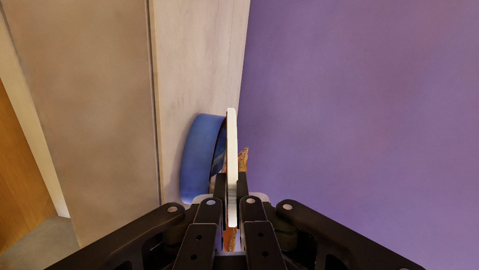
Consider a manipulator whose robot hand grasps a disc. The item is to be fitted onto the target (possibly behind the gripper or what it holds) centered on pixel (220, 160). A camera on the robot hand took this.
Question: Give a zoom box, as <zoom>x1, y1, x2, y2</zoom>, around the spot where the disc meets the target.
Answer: <zoom>80, 10, 340, 270</zoom>
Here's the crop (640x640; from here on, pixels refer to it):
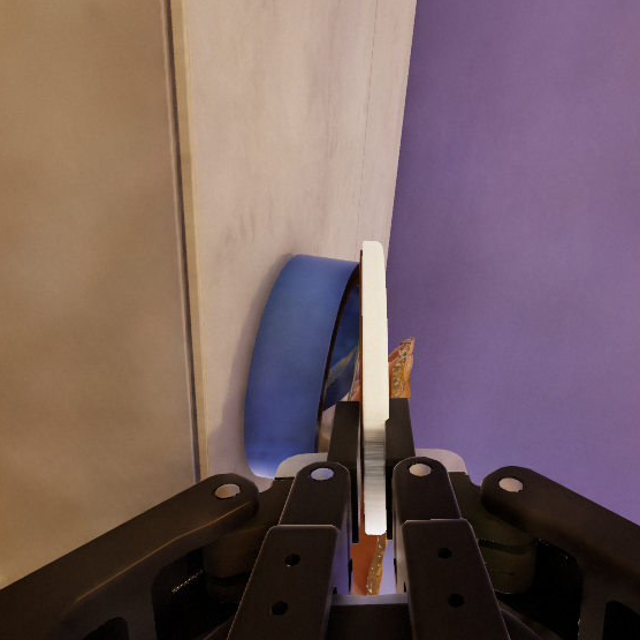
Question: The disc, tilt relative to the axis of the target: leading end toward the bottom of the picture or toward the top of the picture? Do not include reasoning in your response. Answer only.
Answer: Down
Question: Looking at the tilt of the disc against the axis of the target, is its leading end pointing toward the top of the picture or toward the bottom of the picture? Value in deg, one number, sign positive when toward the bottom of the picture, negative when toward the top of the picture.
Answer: 10
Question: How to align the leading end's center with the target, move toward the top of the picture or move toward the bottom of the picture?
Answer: Up
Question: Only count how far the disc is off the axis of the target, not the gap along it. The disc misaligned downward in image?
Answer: Yes
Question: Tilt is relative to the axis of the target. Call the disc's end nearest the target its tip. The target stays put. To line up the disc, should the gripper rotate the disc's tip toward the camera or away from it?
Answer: Rotate the tip 6° away from the camera.
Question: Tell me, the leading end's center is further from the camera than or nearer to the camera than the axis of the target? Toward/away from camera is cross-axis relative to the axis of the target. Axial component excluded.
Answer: Nearer
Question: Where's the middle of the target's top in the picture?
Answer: (345, 370)
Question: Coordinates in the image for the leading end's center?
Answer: (361, 381)
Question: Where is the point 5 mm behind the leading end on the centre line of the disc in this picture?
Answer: (375, 381)
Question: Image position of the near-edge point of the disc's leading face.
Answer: (359, 379)
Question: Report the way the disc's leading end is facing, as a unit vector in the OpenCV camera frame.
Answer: [-1.00, 0.01, -0.05]
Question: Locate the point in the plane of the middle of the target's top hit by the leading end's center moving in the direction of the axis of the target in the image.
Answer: (334, 377)
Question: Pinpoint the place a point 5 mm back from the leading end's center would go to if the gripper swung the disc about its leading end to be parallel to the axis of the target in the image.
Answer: (375, 383)
